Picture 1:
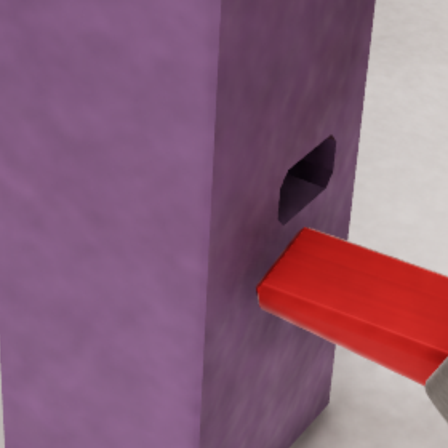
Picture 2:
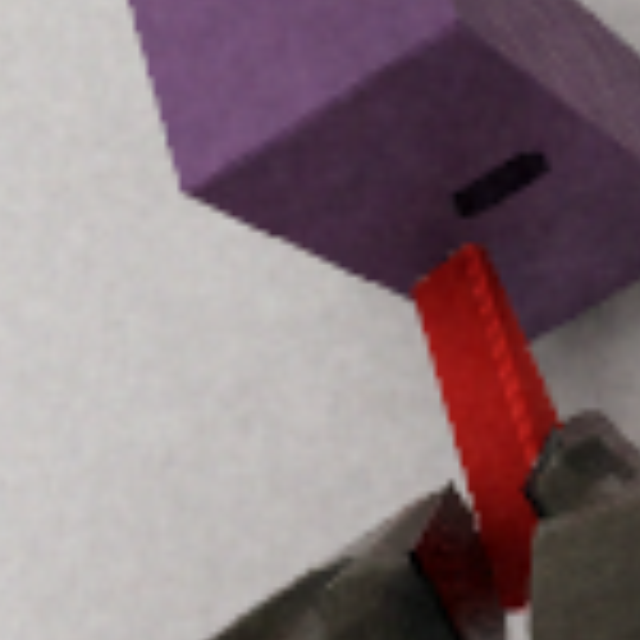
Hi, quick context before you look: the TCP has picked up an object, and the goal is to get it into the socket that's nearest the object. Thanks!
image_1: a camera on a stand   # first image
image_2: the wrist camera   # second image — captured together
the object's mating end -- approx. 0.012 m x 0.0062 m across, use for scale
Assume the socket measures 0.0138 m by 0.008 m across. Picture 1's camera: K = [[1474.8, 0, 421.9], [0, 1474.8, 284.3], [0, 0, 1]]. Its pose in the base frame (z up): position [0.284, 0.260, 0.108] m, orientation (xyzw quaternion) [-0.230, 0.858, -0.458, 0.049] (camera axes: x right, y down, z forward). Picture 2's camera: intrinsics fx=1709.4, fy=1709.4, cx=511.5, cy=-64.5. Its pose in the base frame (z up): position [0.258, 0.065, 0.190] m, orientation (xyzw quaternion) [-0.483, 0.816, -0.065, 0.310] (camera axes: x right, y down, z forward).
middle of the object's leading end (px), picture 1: (277, 263)
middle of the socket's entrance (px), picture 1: (307, 179)
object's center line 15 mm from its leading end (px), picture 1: (388, 310)
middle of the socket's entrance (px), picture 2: (499, 184)
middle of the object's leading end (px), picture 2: (445, 263)
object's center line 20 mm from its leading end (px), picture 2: (498, 410)
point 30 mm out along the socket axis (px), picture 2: (590, 408)
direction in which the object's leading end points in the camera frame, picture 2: [-0.33, -0.76, 0.56]
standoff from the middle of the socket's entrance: 3.1 mm
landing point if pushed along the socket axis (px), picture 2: (438, 242)
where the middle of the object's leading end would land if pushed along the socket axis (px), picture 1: (254, 254)
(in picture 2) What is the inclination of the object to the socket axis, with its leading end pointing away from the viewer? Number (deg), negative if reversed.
-0.5
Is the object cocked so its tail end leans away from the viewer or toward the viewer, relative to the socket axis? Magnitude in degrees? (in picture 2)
away, 0.5°
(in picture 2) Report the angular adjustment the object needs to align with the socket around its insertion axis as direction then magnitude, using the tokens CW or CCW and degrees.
CW 17.3
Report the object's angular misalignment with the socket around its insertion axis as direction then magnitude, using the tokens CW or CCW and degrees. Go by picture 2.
CCW 17.3
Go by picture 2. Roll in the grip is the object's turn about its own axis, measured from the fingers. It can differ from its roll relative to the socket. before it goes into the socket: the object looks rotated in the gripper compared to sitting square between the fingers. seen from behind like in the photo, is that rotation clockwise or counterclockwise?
counterclockwise
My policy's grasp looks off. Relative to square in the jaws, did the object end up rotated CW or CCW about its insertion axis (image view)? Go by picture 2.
CCW
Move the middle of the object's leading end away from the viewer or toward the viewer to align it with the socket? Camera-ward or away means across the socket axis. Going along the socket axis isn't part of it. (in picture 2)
toward
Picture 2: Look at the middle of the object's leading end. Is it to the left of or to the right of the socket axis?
left
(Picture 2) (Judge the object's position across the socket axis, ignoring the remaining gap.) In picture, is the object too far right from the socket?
No
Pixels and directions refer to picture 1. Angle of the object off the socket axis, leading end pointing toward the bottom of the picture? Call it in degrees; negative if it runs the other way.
-0.6
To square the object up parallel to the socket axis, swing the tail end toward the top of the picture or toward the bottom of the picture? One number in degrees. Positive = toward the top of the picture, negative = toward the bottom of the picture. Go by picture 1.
+0.6
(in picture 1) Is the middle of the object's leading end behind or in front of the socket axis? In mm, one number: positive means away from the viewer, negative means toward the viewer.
-6.7
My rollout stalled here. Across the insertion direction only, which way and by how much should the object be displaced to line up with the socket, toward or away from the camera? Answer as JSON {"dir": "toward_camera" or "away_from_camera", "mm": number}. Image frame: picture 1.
{"dir": "away_from_camera", "mm": 6.7}
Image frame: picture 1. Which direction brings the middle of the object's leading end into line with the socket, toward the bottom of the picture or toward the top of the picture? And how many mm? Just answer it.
up, 10.8 mm
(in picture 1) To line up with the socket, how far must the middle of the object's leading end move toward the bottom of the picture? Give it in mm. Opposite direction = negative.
-10.8
